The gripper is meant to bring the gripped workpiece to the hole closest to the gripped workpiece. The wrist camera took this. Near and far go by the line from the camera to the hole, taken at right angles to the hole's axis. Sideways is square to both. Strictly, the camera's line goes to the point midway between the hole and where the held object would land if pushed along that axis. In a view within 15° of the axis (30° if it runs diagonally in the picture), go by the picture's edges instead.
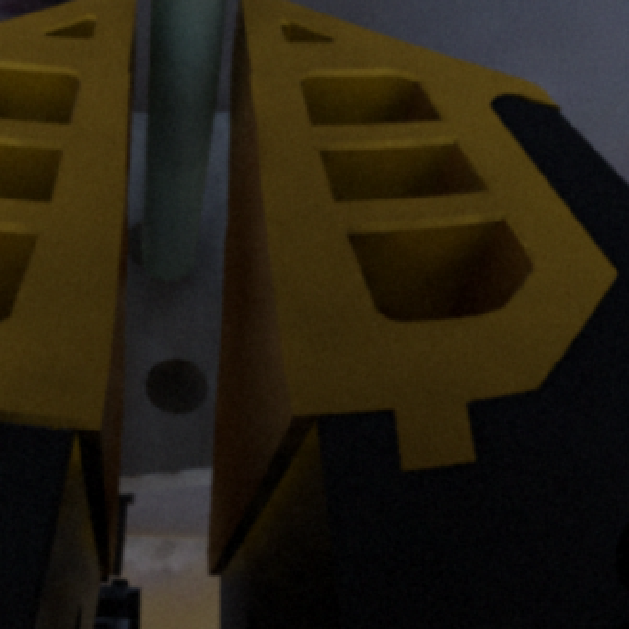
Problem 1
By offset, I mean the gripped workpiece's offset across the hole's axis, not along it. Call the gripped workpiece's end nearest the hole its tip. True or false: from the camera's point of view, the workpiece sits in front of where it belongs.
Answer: True
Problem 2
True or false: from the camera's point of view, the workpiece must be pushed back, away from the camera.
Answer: True
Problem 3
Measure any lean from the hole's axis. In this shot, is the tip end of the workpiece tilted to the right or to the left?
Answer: It's tilted to the right.
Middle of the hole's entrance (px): [154, 245]
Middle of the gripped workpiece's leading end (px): [168, 258]
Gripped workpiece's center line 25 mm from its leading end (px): [175, 171]
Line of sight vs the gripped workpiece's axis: 28.4 degrees
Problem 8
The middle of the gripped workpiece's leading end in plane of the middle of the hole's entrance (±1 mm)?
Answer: No
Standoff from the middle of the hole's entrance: 9.6 mm
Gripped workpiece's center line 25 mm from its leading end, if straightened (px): [218, 193]
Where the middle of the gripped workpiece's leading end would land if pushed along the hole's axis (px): [153, 277]
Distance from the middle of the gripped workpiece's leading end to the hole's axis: 6.1 mm
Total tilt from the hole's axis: 14.4 degrees
